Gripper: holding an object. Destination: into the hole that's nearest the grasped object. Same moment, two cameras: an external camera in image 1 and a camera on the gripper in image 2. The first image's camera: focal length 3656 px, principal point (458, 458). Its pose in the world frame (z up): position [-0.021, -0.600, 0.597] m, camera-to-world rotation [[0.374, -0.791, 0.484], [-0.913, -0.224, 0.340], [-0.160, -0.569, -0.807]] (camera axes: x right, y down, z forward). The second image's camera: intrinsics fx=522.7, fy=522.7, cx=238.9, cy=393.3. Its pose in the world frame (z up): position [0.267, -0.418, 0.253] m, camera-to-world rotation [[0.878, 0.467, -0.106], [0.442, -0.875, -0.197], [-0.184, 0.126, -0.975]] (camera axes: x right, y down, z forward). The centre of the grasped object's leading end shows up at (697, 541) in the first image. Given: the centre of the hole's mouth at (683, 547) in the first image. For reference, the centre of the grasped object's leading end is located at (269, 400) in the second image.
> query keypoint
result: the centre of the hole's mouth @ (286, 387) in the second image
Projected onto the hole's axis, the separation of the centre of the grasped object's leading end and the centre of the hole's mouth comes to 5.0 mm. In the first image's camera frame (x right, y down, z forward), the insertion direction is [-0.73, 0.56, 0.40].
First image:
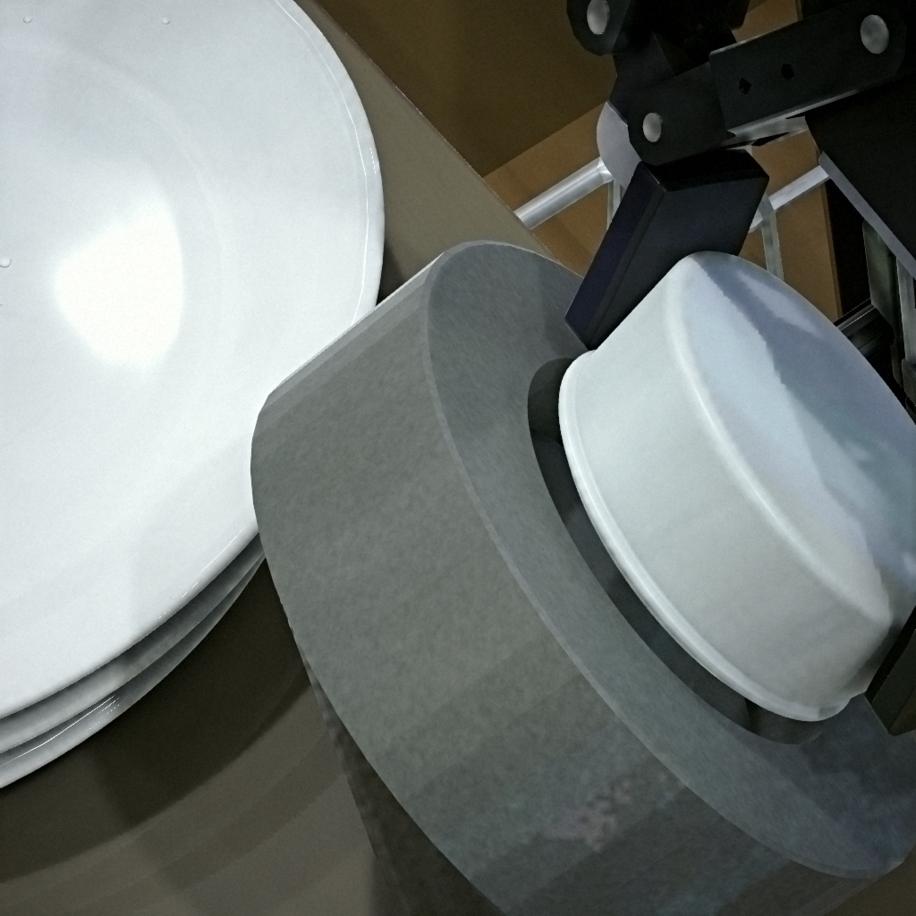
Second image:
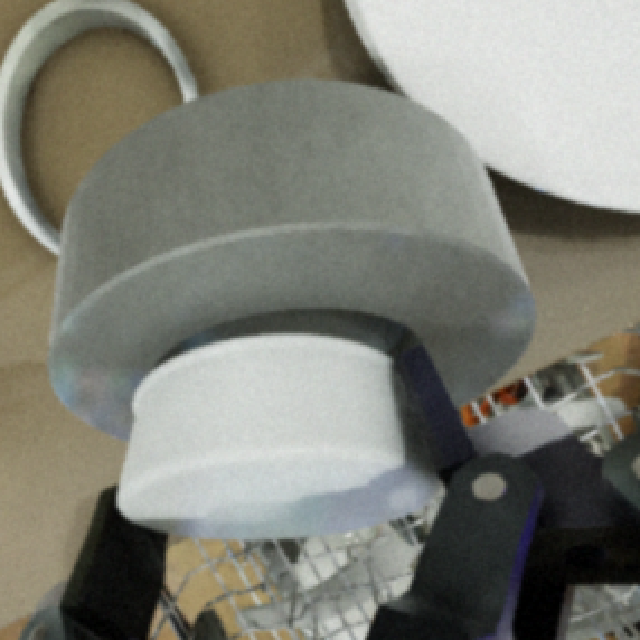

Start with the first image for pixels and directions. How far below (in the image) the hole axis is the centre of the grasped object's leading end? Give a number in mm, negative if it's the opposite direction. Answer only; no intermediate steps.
0.6

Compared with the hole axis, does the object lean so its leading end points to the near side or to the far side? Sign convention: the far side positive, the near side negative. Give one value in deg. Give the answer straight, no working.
2

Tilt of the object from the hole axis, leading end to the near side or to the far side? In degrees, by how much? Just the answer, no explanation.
2° to the far side

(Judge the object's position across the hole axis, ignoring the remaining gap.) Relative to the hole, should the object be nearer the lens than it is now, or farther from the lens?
Farther

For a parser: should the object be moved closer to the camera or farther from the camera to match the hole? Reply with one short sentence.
It should be moved farther from the camera.
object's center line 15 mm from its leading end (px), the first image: (769, 489)
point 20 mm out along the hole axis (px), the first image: (779, 477)
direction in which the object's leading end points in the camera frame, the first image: [-0.72, 0.55, 0.43]
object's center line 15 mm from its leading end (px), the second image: (273, 455)
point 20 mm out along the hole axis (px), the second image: (295, 459)
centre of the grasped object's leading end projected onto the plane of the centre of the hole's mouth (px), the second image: (268, 383)
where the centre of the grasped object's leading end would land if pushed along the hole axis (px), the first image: (673, 559)
